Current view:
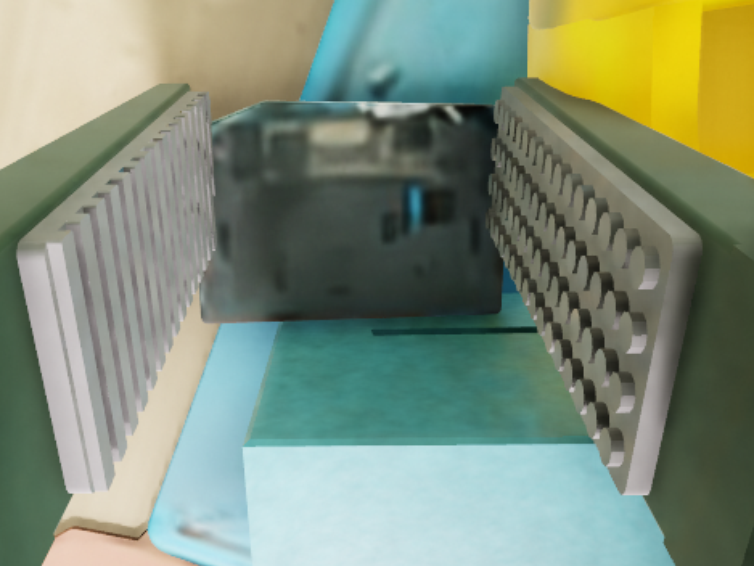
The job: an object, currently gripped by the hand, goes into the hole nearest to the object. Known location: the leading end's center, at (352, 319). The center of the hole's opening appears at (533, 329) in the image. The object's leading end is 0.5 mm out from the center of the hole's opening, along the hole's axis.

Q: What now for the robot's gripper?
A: Tilt the object's tail end 6° to the near side, pivoting on its leading end. Twist it 8° clockwise, as seen from its tail end. Move the object 28 mm right and 2 mm to the near side. Then guide it straight in.

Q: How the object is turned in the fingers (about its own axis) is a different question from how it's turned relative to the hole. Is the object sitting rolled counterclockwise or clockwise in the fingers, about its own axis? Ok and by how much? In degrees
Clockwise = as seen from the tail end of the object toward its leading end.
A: 7° counterclockwise

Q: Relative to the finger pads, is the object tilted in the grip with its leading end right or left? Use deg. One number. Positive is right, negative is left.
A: 1

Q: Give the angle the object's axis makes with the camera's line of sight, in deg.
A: 77

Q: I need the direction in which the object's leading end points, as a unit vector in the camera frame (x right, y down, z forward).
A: [0.02, 0.96, 0.29]

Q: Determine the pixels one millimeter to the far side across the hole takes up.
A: 2.3

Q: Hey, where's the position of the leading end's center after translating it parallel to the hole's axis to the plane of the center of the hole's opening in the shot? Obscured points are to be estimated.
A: (352, 321)
